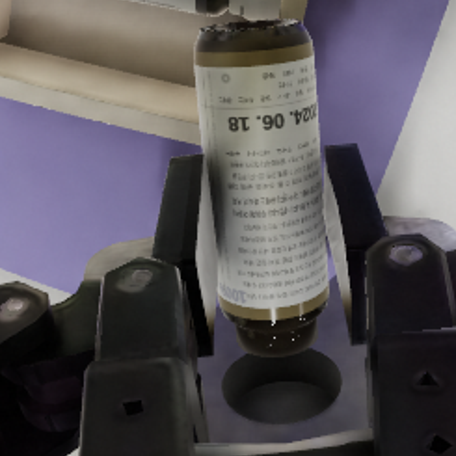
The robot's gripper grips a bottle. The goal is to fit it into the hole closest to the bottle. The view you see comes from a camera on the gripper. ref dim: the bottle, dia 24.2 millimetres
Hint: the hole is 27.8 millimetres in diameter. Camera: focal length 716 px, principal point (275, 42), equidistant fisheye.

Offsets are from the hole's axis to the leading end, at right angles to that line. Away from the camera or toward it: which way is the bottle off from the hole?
away
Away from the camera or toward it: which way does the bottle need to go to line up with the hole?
toward
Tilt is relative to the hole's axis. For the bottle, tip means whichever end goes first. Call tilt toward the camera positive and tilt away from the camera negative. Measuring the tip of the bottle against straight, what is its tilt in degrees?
+10°
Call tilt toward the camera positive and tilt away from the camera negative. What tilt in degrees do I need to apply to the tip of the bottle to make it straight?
-10°
